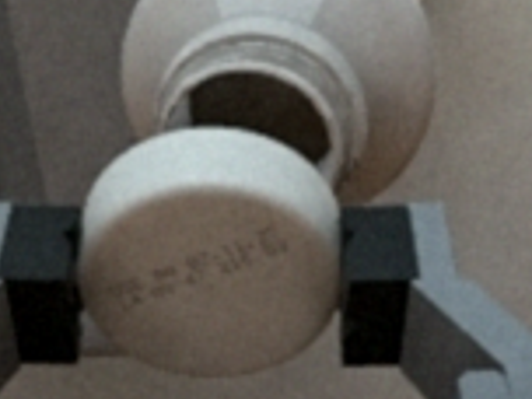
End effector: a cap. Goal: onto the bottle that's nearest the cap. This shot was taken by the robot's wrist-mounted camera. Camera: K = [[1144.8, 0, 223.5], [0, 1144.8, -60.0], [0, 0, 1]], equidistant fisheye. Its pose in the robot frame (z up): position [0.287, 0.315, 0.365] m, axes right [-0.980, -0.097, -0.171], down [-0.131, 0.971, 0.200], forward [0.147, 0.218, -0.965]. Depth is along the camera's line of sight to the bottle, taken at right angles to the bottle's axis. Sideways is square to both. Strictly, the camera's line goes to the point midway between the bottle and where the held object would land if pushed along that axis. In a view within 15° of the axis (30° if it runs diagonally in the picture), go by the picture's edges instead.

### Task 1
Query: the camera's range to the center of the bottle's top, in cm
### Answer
20.3 cm

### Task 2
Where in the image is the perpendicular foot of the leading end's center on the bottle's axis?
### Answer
(213, 234)

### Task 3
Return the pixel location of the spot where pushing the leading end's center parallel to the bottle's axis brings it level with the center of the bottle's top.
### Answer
(245, 152)

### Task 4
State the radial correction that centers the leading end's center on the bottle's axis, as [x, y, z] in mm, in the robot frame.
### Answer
[-0.3, 0.1, 0.0]

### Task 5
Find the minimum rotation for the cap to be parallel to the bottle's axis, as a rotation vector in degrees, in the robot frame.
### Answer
[11, 10, 0]

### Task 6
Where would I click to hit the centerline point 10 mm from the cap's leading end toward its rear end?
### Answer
(210, 276)

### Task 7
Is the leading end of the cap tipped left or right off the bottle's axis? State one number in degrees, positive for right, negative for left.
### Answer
-12

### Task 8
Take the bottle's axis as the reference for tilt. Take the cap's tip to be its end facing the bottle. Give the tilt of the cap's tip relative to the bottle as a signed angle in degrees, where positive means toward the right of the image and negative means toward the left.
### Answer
-12°

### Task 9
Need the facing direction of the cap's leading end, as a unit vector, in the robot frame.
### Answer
[0.17, -0.19, -0.97]

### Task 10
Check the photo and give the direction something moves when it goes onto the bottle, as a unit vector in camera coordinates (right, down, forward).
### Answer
[0.17, -0.20, 0.96]

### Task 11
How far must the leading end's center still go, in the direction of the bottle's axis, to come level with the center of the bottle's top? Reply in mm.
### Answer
33.0 mm

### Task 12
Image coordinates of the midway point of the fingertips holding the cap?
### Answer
(210, 231)

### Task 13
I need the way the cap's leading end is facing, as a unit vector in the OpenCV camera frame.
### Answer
[0.01, -0.40, 0.92]

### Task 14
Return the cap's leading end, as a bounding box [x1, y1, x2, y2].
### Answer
[84, 126, 341, 327]

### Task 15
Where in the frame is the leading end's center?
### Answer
(212, 233)

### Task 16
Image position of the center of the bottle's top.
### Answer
(247, 153)
